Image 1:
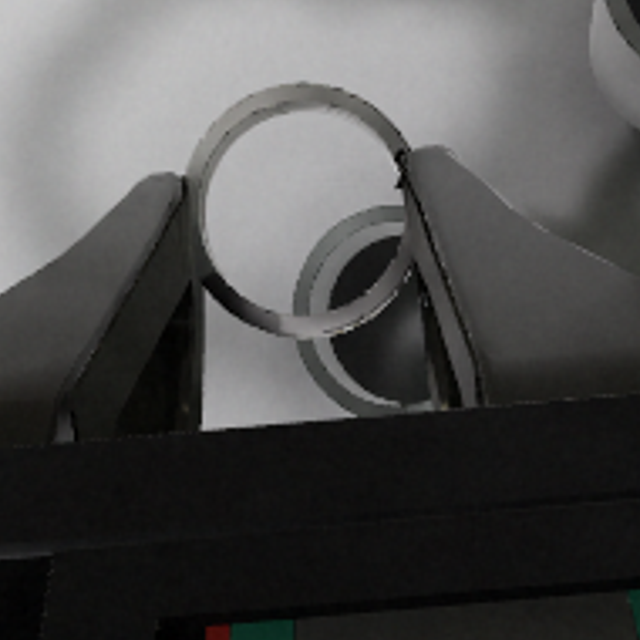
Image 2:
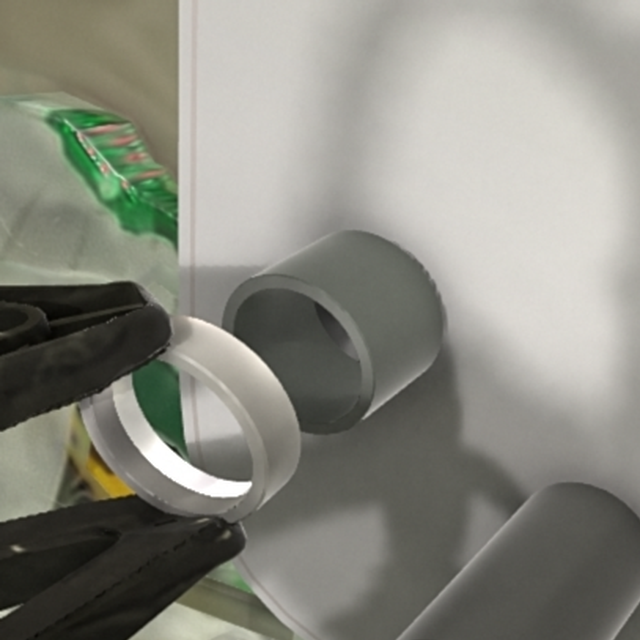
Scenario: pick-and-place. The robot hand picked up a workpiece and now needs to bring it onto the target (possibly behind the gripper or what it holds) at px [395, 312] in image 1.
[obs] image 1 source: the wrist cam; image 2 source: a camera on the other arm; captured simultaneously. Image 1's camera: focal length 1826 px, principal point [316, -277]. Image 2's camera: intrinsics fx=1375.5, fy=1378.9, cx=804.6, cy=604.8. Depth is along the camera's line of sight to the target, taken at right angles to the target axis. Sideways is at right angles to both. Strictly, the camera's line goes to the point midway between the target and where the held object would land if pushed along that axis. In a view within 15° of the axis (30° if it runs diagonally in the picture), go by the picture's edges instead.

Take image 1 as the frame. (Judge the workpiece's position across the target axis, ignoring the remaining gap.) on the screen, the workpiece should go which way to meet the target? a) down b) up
a
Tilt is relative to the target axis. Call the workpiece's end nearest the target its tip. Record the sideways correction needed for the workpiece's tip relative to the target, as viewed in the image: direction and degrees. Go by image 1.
Right, 4°
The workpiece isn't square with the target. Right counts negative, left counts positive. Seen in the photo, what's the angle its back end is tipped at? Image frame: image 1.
-4°
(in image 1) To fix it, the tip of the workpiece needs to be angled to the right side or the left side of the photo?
It needs to be angled to the right side.
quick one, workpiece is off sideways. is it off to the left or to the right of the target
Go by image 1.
to the left
